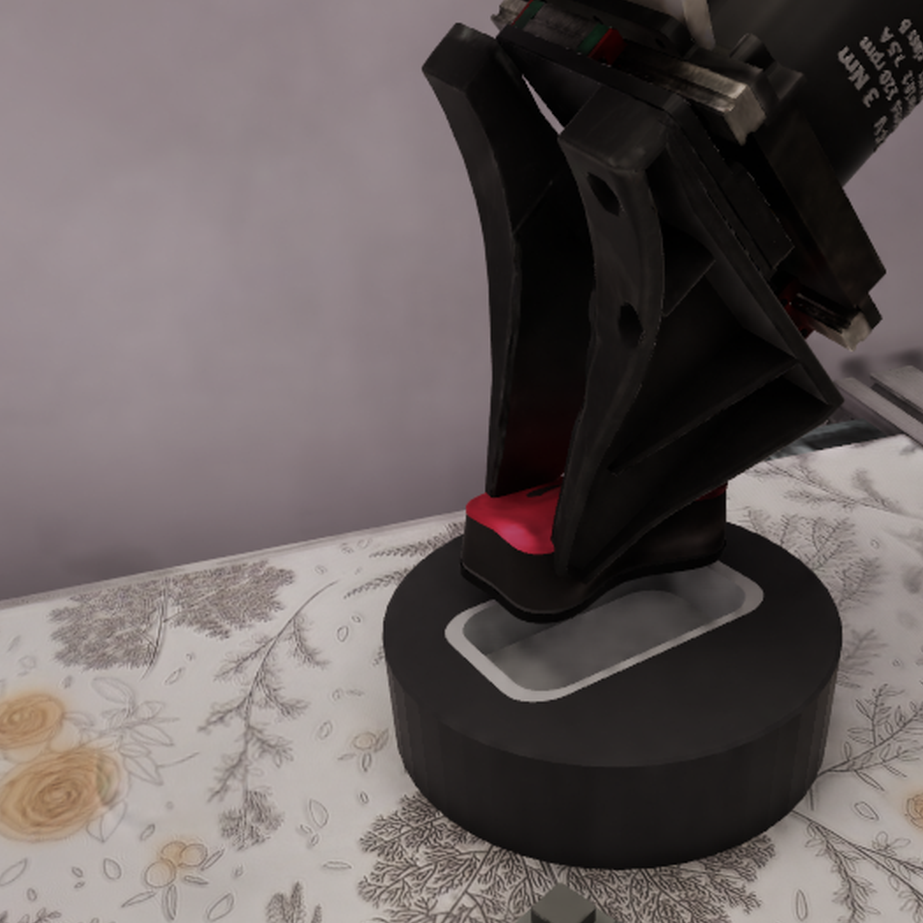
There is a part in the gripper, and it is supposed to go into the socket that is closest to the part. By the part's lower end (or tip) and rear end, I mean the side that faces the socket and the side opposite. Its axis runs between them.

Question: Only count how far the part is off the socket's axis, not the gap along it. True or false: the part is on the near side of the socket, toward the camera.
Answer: False
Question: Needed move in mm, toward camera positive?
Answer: 13.7 mm
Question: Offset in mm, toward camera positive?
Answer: -13.7 mm
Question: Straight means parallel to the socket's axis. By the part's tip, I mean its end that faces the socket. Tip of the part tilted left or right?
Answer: Left
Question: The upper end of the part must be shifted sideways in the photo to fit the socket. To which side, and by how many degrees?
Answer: Left, 5°
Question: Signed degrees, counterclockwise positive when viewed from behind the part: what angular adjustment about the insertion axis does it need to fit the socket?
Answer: -3
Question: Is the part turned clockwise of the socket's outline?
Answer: No.
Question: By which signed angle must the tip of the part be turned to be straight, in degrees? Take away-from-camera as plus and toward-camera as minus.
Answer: +2°
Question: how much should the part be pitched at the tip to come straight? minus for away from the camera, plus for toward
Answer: -2°
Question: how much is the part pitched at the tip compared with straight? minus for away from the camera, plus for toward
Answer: +2°
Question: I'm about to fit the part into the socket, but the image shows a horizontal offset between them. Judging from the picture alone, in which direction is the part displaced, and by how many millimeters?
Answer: Left, 3.0 mm.
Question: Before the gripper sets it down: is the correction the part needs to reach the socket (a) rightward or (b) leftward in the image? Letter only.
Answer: a
